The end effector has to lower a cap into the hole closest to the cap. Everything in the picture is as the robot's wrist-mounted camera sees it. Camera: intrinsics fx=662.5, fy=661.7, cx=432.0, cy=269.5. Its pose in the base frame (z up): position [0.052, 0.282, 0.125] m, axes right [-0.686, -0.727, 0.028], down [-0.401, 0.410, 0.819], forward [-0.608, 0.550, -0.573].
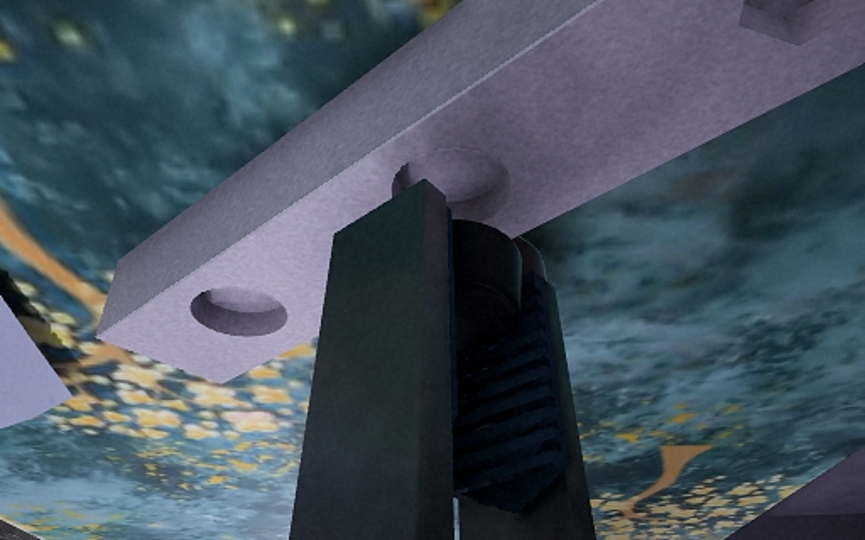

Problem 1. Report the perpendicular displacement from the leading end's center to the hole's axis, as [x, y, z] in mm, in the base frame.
[-1.5, 1.3, 0.0]
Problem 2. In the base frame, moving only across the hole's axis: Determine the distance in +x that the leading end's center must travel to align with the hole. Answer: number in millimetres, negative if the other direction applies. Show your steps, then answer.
Move right ≈ -0.1 mm, along [-0.64, -0.77, 0.00]
Move away from the camera ≈ 2.0 mm, along [-0.77, 0.64, 0.00]
x: -0.1 × -0.64 + 2.0 × -0.77 = -1.5 mm
Final answer: -1.5
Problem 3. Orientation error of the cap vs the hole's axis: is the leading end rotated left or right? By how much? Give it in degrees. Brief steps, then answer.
Leading end at (456, 259)
10 mm back along its center line: (454, 301)
If it were straight, that would be at (458, 301)
The difference has a component of 4.5 px left
At about 5.22 px/mm, that's 4.5 / 5.22 = 0.9 mm
Its back end leans asin(0.9 / 10) = 5° that way, so its leading end points right
Final answer: Right, 5 degrees
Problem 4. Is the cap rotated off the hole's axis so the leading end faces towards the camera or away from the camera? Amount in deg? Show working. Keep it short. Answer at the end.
If it were straight, the cap would be seen about 54° from end-on
It's seen about 54° from end-on
Its back end leans 54 - 54 = 0°
Final answer: 0 degrees
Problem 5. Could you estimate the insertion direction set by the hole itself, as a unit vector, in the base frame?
[0.00, 0.00, -1.00]
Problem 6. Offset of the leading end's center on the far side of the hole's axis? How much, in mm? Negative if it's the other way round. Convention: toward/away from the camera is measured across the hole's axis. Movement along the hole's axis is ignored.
-2.0
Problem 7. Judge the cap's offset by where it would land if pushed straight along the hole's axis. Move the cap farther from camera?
Yes
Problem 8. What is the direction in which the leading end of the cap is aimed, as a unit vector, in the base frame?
[-0.06, -0.06, -1.00]
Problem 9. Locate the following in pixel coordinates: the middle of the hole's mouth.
(451, 191)
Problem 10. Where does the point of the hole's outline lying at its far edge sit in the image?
(453, 228)
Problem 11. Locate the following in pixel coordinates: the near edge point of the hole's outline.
(449, 147)
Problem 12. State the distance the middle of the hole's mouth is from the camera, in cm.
14.7 cm
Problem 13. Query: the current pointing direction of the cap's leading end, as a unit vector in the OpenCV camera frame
[0.06, -0.82, 0.58]
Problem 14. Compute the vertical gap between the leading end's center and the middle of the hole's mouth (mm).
20.1 mm
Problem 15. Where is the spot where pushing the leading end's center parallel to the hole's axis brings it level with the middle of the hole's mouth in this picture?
(451, 184)
